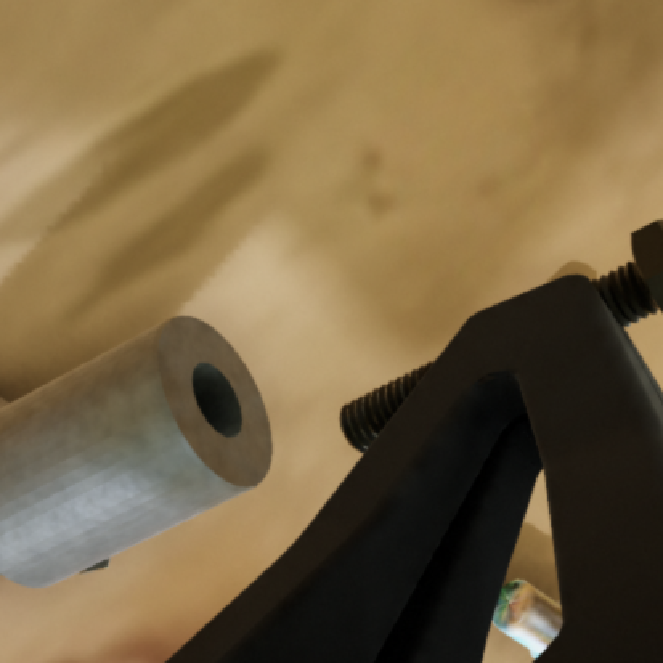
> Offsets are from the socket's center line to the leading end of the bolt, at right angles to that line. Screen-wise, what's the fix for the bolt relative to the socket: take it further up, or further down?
Take it further up on the screen.
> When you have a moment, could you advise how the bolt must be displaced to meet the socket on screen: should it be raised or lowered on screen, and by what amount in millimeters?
Raised, 9.5 mm
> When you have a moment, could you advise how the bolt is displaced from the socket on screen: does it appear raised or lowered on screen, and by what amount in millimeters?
Lowered, 9.5 mm
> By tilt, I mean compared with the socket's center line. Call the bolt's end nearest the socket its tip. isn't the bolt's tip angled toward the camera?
no
